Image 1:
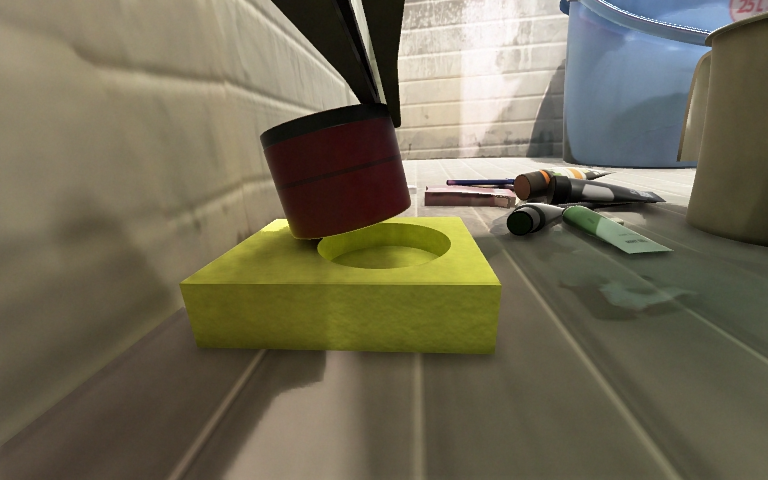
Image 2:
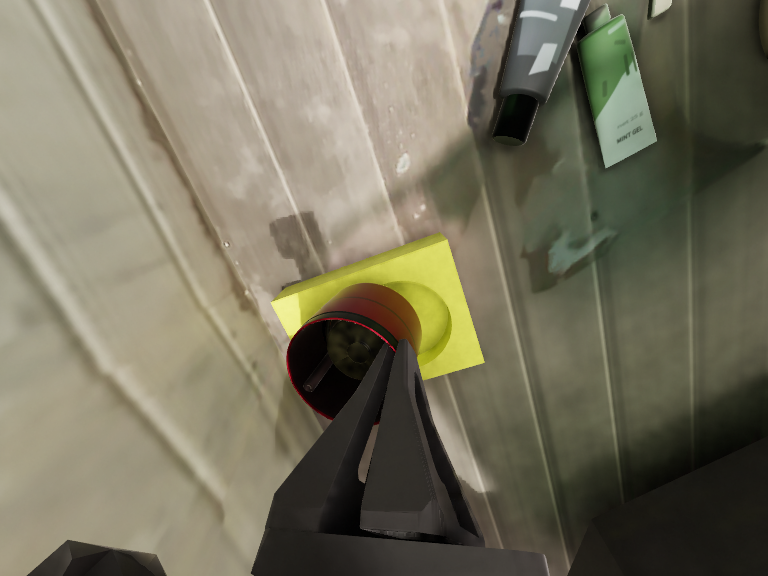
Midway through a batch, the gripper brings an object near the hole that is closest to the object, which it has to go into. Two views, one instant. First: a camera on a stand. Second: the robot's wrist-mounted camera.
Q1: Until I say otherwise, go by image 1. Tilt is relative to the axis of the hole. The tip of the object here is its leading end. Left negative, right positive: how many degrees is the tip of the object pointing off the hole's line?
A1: 12°

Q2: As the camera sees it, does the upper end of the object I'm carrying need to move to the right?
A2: Yes

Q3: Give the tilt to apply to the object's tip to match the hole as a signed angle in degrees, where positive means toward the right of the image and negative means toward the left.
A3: -12°

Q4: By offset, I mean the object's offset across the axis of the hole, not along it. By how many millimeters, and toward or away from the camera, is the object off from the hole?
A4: 13 mm away from the camera.

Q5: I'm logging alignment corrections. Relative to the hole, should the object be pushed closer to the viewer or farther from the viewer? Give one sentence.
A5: It should be pushed closer to the viewer.

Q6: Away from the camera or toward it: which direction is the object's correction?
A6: Toward the camera.

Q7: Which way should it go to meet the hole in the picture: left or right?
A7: Right

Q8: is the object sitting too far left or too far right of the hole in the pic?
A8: too far left

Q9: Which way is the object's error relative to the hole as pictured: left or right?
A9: Left

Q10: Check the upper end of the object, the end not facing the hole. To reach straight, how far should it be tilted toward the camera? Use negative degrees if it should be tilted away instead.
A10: 5°

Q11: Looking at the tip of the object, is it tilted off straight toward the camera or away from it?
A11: Toward
